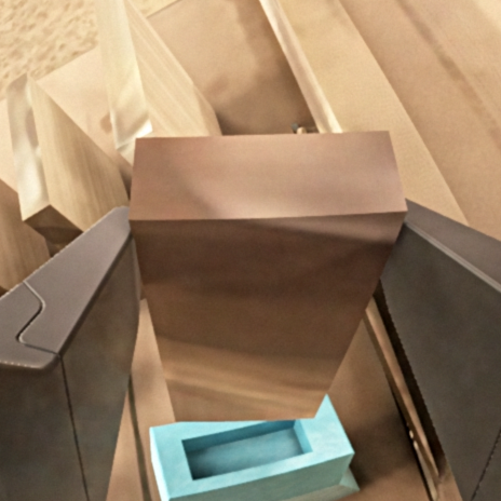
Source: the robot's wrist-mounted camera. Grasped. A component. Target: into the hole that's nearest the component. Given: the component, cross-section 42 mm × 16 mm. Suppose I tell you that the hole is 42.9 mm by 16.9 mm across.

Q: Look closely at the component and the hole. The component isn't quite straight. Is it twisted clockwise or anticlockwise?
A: clockwise
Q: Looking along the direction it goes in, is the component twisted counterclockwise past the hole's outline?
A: No.
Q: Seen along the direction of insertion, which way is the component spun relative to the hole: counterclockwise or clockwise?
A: It's spun clockwise.
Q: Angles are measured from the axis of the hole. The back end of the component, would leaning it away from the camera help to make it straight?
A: Yes
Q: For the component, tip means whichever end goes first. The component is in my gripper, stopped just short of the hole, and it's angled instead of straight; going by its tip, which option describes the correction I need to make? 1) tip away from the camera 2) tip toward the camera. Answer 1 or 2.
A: 2
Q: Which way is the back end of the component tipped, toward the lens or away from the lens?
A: Toward the lens
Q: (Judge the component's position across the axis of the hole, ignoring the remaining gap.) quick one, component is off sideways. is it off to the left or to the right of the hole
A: to the left
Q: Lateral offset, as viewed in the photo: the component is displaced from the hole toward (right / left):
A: Left
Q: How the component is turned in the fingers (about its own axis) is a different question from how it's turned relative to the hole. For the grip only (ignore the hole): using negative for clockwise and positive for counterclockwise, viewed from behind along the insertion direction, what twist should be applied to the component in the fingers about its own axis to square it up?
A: 2°
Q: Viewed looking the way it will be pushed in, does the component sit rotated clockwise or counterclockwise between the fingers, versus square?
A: clockwise
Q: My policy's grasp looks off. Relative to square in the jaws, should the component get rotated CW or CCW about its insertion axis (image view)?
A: CCW
